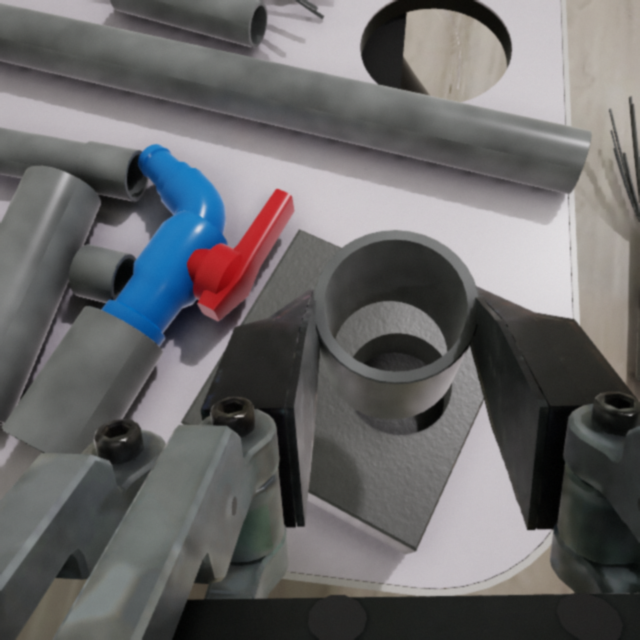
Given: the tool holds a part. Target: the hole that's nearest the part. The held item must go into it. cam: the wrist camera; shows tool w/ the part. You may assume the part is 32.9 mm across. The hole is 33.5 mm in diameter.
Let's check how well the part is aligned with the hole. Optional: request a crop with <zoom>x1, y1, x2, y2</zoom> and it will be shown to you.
<zoom>280, 290, 540, 550</zoom>
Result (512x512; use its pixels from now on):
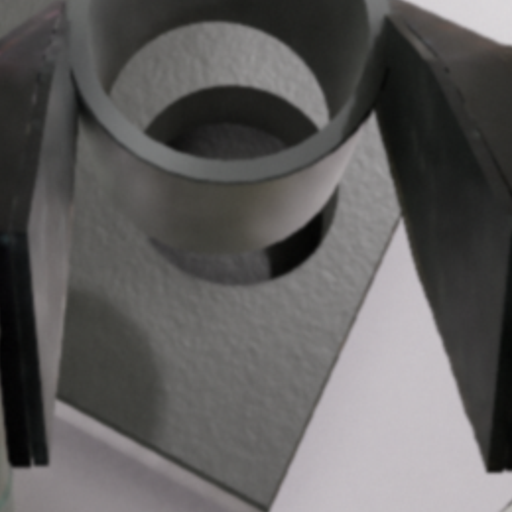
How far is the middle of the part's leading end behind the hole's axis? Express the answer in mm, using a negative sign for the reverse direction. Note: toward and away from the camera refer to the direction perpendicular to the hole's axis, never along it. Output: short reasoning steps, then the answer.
Bottom at (216, 125), hole at (233, 182)
Gap along the axis ≈ 45.3 mm
Pushed straight in, it lands at (202, 216)
Its miss has a component of 39.8 px toward the viewer
Scale that way ≈ 6.01 px/mm
Offset = 39.8 / 6.01 = 6.6 mm
=> -6.6
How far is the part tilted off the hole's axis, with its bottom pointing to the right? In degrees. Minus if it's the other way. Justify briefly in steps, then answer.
Bottom at (216, 125)
30 mm back along its center line: (225, 36)
If it were straight, that would be at (230, 31)
The difference has a component of 3.4 px to the left
At about 9.8 px/mm, that's 3.4 / 9.8 = 0.3 mm
Its top leans asin(0.3 / 30) = 1° that way, so its bottom points to the right
=> +1
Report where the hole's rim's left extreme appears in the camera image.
(131, 162)
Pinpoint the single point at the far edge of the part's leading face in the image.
(238, 6)
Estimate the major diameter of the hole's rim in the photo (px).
210 px
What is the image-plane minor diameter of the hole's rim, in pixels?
198 px
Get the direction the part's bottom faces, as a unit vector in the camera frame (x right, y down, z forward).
[0.07, 0.35, 0.93]
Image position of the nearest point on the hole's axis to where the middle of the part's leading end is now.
(255, 82)
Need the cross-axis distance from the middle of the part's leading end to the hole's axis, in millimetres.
7.7 mm
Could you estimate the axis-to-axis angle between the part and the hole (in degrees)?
1°
